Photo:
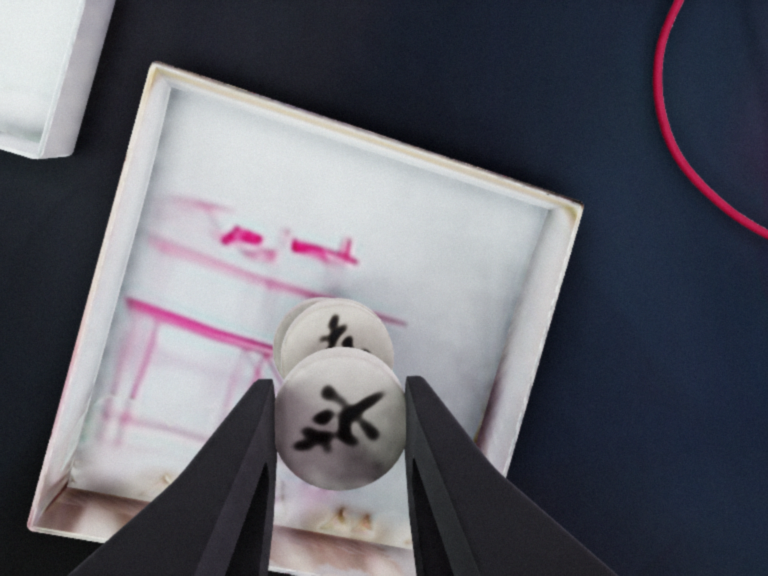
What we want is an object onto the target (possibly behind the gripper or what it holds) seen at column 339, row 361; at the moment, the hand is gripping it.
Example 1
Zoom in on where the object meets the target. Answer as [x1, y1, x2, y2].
[190, 220, 510, 540]
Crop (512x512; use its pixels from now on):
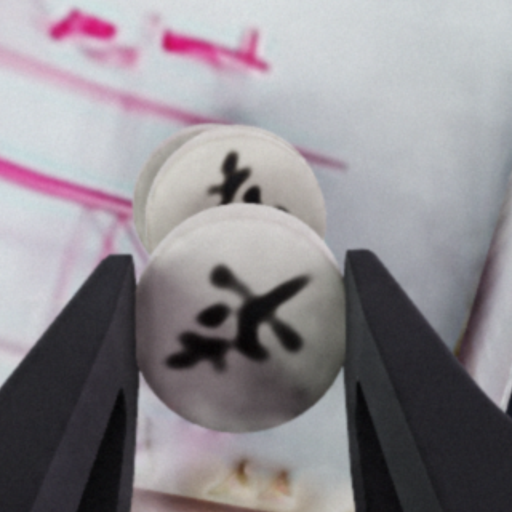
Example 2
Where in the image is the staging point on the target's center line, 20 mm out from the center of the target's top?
(255, 257)
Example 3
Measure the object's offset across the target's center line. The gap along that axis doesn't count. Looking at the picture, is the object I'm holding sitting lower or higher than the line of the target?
lower
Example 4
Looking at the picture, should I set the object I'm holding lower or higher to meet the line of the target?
higher
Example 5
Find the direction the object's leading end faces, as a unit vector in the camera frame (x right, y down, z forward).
[-0.07, -0.07, 1.00]
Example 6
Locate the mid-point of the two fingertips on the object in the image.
(240, 289)
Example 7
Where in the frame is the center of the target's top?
(238, 225)
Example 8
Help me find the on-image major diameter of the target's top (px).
183 px
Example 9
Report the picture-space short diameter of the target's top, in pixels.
174 px
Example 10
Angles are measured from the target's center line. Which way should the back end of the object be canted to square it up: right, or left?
It should be canted right.
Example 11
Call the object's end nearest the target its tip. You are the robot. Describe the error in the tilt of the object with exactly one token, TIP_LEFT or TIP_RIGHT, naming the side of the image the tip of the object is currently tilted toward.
TIP_RIGHT
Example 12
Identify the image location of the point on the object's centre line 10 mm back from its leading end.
(241, 326)
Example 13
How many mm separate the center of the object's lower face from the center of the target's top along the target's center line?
Can't tell exactly from nearly end-on: about 10 to 24 mm. A side view would help.
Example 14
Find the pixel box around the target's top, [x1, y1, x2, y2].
[147, 135, 327, 313]
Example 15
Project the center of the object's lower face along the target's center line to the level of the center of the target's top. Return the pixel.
(231, 273)
